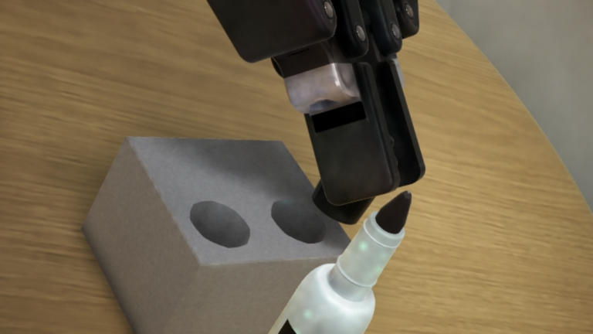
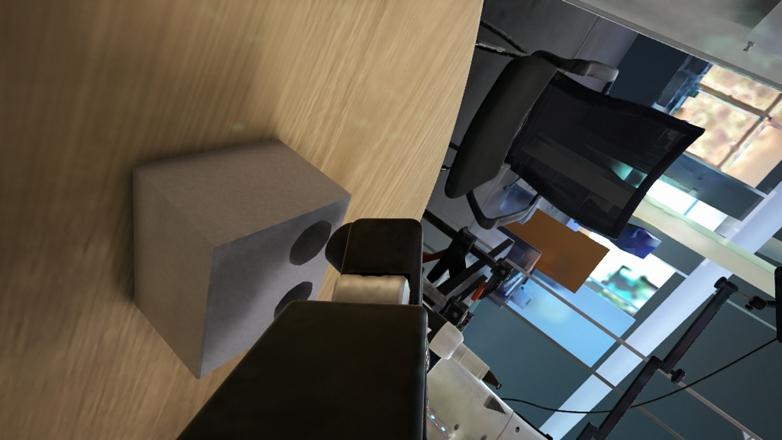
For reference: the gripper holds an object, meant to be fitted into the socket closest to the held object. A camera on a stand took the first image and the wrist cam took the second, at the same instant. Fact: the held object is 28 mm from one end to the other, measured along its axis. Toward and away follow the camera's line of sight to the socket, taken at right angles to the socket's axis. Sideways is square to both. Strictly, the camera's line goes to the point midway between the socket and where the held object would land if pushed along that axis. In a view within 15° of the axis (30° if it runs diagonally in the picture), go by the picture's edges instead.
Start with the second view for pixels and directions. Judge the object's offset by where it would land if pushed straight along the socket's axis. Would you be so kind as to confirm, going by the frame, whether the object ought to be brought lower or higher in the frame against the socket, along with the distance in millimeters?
Lower, 7 mm
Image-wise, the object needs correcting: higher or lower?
Lower
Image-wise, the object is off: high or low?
High
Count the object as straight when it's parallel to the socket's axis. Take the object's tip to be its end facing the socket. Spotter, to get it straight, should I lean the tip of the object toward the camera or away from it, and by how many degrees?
Toward the camera, 10.4°
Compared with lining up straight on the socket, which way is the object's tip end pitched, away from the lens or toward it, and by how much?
Away from the lens, 10.4°
